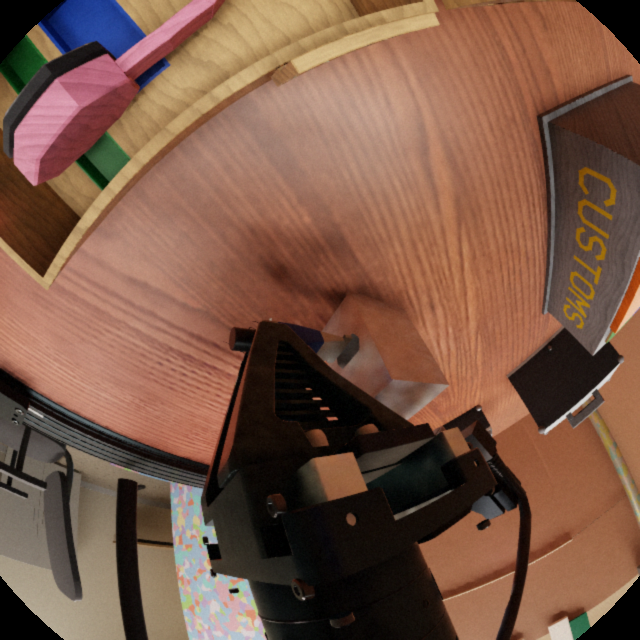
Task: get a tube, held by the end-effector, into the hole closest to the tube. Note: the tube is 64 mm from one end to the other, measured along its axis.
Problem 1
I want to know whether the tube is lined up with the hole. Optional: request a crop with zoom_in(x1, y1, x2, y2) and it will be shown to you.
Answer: zoom_in(200, 230, 390, 420)
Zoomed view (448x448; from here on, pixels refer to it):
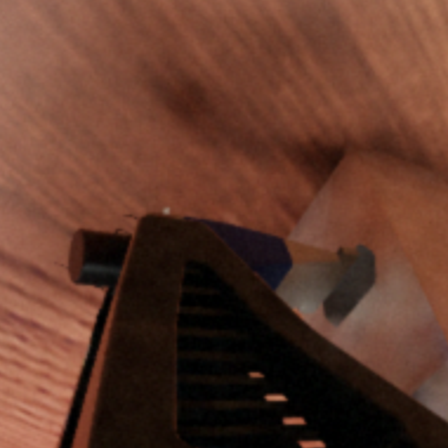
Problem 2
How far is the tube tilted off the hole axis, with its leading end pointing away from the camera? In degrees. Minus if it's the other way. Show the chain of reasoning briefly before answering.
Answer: If it were straight, the tube would be seen about 55° from end-on
It's seen about 52° from end-on
Its back end leans 55 - 52 = 3° toward the camera, so its leading end points away from the camera
So: 3
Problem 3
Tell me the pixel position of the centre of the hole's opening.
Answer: [348, 285]
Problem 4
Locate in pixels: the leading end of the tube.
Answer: [335, 281]
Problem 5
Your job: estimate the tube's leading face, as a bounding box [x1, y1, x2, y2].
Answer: [311, 247, 360, 313]
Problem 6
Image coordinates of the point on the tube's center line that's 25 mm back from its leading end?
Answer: [246, 273]
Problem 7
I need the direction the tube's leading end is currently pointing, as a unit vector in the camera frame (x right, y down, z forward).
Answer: [0.83, 0.13, 0.55]
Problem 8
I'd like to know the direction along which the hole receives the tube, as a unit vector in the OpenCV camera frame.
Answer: [0.85, 0.21, 0.48]
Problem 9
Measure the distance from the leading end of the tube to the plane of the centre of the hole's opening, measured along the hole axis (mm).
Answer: 4.3 mm
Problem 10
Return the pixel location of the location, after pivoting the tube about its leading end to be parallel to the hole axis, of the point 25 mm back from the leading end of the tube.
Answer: [244, 264]
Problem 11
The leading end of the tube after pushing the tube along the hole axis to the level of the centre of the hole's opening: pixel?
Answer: [349, 284]
